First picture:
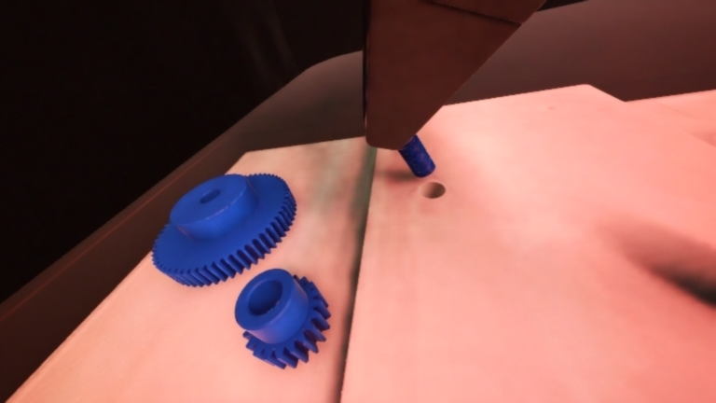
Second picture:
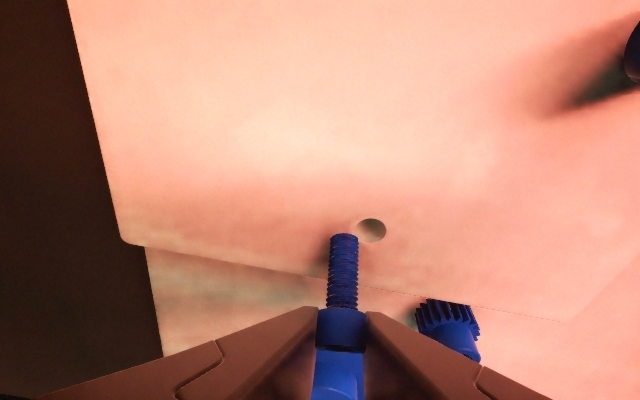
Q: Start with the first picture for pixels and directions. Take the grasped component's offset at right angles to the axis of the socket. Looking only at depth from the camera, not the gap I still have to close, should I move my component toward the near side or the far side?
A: Toward the near side.
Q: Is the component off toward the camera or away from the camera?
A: away from the camera
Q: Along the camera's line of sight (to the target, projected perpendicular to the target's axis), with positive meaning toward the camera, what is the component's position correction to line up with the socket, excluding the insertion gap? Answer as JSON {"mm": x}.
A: {"mm": 7.0}
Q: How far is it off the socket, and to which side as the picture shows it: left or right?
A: 2.4 mm to the left
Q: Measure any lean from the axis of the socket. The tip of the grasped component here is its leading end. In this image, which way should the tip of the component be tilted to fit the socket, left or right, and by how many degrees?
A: Left, 24 degrees
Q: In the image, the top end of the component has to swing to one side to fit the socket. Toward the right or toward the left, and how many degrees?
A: Toward the right, 24°
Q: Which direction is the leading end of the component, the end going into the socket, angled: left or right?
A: right
